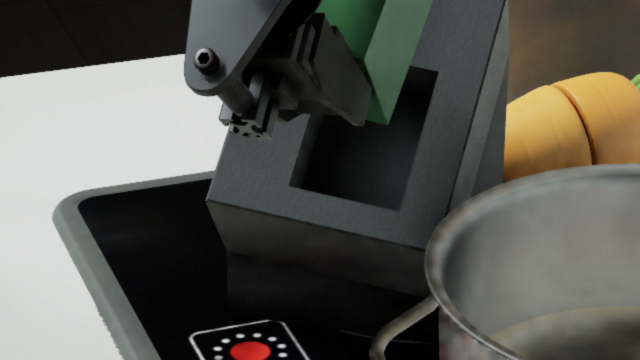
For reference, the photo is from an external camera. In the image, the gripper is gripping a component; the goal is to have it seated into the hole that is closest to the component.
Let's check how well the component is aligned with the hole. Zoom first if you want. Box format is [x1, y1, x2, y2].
[230, 0, 540, 310]
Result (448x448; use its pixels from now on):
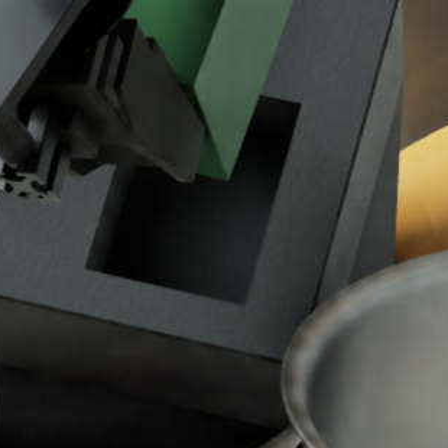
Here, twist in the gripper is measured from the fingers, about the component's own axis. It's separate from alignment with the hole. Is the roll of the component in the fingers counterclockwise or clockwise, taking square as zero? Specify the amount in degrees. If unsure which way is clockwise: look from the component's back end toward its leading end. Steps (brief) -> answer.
Across its leading end, its midline runs from x=126, y=58 to x=261, y=90
Square in the fingers, that would run from x=123, y=66 to x=263, y=82
So it's rolled about 7° clockwise
=> clockwise, 7°
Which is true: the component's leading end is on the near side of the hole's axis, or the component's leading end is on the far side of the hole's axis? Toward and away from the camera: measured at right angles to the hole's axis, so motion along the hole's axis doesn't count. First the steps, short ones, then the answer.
Leading end at x=193, y=74, hole at x=193, y=185
Gap along the axis ≈ 25.3 mm
Pushed straight in, it lands at x=203, y=132
Its miss has a component of 50.2 px to the far side
Scale that way ≈ 4.84 px/mm
Offset = 50.2 / 4.84 = 10.4 mm
=> far side
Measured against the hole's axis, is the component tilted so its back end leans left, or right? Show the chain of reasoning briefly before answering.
Leading end at x=193, y=74
20 mm back along its center line: x=174, y=21
If it were straight, that would be at x=184, y=24
The difference has a component of 9.8 px left
At about 5.76 px/mm, that's 9.8 / 5.76 = 1.7 mm
Its back end leans asin(1.7 / 20) = 5° that way, so its leading end points right
=> left
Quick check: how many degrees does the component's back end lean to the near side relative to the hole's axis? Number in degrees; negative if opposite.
-2
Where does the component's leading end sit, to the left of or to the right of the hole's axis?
right
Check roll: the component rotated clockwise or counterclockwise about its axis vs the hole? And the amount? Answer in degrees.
clockwise, 3°
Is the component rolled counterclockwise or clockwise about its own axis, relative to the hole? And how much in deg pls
clockwise, 3°
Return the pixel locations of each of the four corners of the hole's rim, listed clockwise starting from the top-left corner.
x=144, y=70, x=301, y=103, x=244, y=305, x=84, y=268
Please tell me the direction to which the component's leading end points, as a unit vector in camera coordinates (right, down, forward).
[0.19, 0.39, 0.90]
